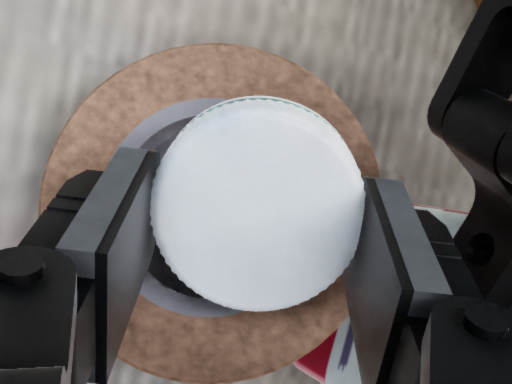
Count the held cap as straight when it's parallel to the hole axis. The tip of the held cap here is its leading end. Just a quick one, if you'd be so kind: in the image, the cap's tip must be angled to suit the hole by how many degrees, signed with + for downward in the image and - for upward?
+29°
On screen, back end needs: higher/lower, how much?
Higher, 29°
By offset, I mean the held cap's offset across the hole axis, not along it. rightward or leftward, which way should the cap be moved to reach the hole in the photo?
leftward
